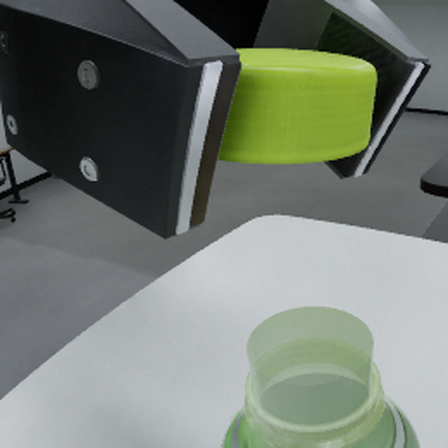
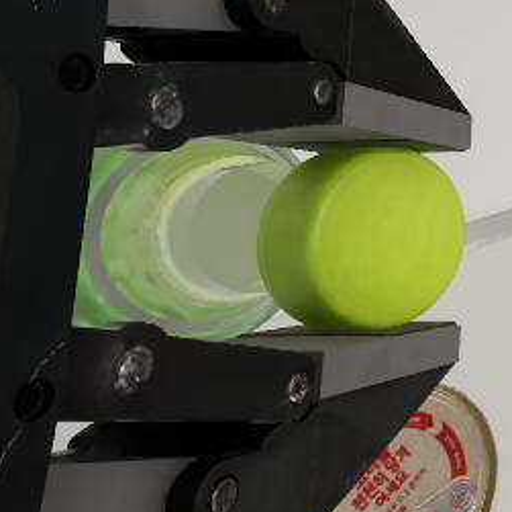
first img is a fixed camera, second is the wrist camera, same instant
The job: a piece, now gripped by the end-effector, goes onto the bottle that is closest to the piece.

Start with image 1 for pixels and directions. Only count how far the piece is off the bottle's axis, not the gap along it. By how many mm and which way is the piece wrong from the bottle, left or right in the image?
4.1 mm left
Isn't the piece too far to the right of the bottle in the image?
No
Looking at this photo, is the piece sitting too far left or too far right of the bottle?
It's sitting too far left.
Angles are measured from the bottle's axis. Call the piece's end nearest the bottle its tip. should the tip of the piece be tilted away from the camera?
no
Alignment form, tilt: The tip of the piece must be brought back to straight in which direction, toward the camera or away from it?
The tip must be brought back 7° toward the camera.
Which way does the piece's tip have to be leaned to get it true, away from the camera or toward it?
Toward
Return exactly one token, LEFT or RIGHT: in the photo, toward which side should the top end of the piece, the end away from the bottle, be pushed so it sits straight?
LEFT
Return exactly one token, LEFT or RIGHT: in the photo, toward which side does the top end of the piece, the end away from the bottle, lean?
RIGHT
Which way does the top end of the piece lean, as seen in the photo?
Right
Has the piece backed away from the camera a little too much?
Yes
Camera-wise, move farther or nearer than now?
Nearer
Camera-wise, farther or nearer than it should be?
Farther
